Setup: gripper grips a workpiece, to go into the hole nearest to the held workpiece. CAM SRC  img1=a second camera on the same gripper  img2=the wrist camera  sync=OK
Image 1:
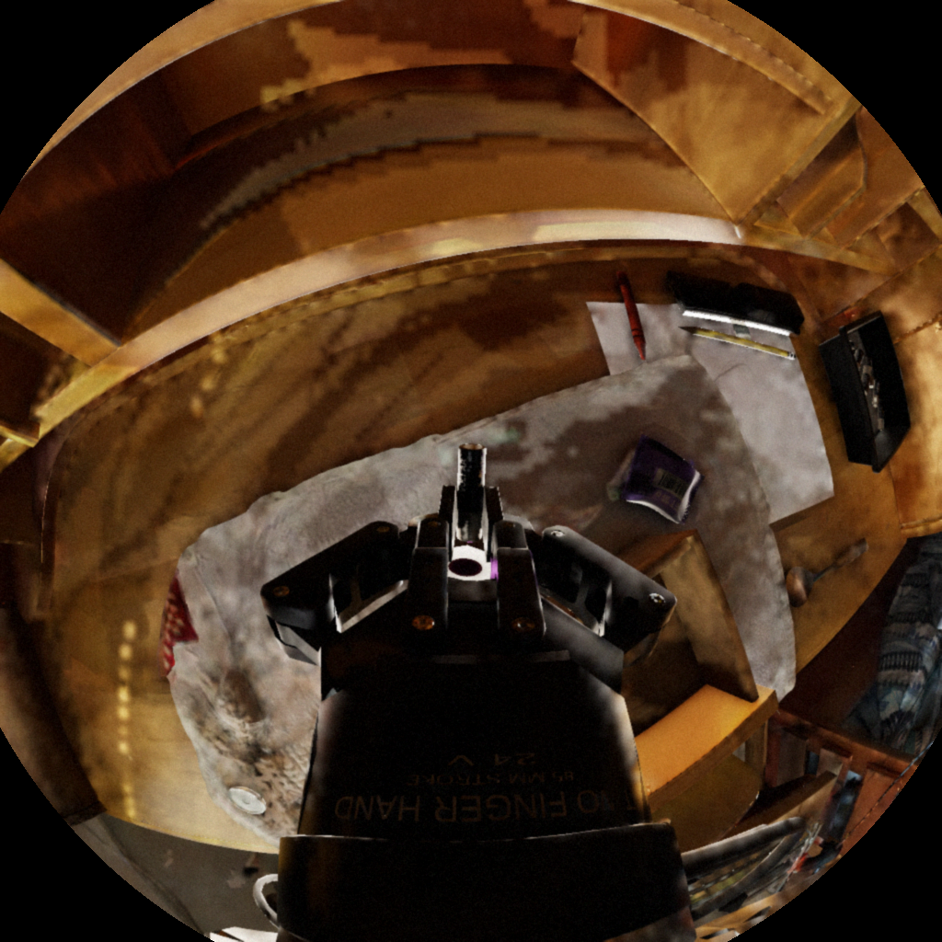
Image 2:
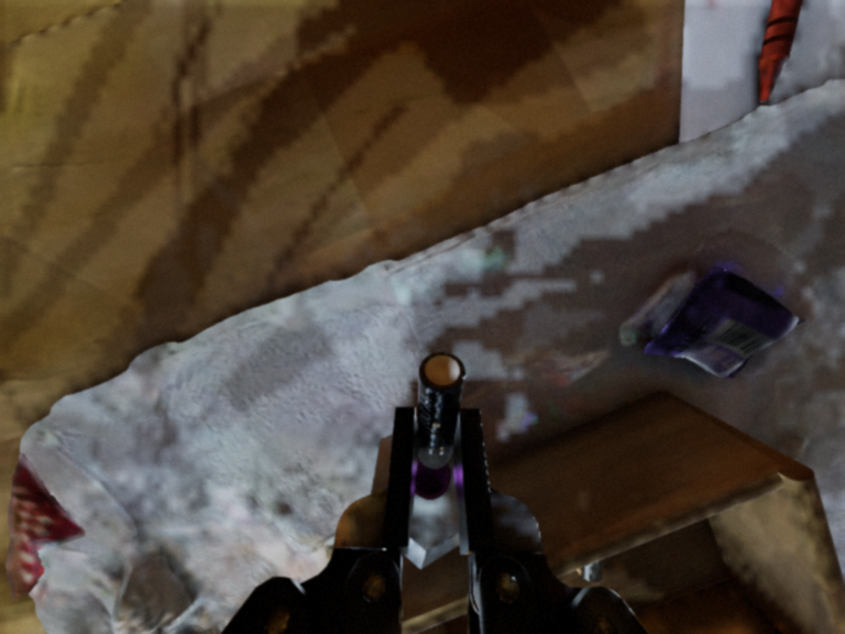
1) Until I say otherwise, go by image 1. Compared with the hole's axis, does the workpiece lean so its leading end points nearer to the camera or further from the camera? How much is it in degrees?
further, 1°

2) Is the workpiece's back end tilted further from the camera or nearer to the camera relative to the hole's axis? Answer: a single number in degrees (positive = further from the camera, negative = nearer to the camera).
-1

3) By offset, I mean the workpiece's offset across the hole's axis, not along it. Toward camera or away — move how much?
1.7 mm toward the camera.

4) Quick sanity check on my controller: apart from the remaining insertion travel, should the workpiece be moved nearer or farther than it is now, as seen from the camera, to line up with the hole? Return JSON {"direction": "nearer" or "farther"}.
{"direction": "nearer"}
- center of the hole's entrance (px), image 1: [465, 567]
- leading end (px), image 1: [468, 538]
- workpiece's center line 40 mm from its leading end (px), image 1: [474, 464]
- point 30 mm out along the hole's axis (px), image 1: [470, 516]
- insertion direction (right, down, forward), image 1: [-0.09, 0.96, 0.28]
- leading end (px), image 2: [434, 451]
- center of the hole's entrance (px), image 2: [429, 473]
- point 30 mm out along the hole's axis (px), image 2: [436, 438]
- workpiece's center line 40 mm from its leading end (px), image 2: [444, 391]
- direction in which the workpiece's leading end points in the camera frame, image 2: [-0.05, 0.75, 0.66]
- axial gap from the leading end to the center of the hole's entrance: 0.0165 m
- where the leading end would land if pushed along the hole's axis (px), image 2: [430, 469]
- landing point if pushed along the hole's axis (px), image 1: [466, 565]

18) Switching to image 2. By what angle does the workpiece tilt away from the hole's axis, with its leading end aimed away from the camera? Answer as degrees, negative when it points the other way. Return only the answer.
1
